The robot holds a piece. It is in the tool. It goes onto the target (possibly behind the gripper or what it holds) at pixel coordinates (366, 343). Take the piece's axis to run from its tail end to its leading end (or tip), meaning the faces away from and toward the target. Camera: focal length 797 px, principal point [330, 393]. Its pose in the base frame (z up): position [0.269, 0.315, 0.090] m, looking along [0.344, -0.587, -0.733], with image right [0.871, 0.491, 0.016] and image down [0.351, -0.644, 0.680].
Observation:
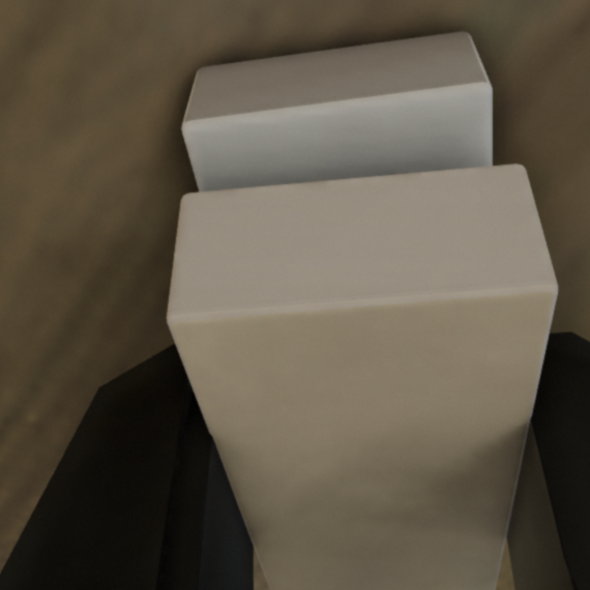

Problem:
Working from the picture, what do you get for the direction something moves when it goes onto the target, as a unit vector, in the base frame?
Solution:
[0.00, 0.00, -1.00]
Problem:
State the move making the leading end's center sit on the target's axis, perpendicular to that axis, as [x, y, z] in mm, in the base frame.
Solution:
[-0.1, 0.6, 0.0]
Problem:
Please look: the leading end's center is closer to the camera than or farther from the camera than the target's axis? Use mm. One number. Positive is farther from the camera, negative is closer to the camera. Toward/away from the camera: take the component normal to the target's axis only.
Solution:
0
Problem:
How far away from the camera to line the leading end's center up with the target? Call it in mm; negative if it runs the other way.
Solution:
0
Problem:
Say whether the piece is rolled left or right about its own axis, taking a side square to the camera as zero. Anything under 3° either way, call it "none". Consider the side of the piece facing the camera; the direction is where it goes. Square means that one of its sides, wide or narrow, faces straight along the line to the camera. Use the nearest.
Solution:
none
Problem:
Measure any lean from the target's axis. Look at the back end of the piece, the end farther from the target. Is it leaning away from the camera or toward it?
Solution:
Away
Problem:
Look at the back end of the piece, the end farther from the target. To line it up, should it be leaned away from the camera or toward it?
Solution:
Toward it
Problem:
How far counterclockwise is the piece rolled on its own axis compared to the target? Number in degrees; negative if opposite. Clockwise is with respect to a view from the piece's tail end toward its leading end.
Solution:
-3
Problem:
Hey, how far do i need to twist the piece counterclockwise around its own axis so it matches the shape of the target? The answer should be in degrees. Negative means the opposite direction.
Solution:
3
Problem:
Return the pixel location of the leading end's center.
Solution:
[367, 385]
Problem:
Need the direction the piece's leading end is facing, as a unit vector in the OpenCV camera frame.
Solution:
[-0.03, -0.80, 0.59]
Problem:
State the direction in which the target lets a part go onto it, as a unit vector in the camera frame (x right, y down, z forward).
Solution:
[-0.02, -0.68, 0.73]
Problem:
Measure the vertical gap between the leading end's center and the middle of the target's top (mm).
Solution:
7
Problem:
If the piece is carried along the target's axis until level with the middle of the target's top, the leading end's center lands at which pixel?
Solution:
[364, 346]
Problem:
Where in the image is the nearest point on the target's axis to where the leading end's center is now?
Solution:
[369, 382]
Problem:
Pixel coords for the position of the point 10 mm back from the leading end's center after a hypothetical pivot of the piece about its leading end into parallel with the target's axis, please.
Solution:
[372, 449]
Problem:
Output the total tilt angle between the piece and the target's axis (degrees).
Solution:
11
